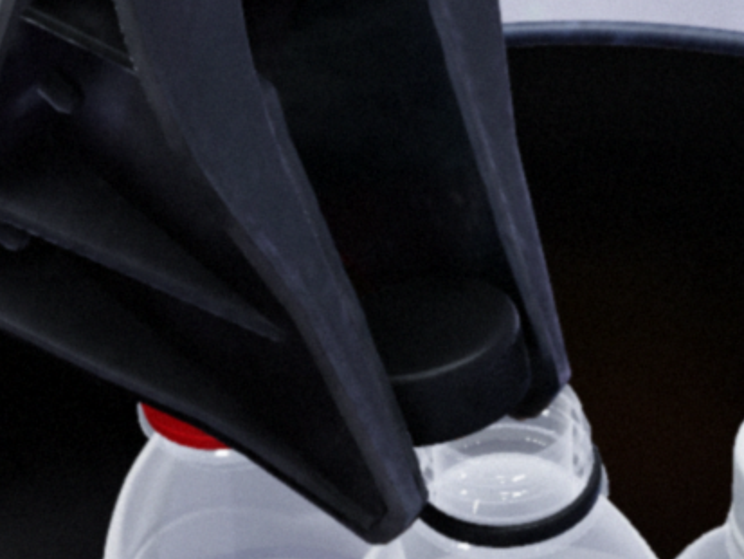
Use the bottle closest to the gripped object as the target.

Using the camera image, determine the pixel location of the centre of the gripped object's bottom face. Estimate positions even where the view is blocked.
[431, 391]
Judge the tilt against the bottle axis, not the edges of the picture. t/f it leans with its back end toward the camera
false
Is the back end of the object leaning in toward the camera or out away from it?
away
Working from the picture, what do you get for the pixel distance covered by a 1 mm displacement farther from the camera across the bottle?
4.2
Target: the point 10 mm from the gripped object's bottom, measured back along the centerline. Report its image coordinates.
[418, 334]
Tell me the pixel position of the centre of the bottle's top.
[500, 412]
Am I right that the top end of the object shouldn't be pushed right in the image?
No
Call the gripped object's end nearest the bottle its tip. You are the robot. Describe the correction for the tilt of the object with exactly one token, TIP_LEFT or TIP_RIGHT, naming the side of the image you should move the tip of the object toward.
TIP_LEFT
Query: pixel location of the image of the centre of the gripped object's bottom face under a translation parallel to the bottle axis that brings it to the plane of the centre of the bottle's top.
[434, 436]
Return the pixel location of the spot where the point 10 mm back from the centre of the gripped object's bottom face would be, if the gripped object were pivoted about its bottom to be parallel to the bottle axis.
[427, 338]
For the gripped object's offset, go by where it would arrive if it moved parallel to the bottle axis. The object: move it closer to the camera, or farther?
Farther
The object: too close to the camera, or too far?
Too close
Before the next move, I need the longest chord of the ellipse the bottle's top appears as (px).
161 px
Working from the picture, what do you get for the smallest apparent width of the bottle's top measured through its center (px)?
103 px
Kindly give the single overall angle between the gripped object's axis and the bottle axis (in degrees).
11°
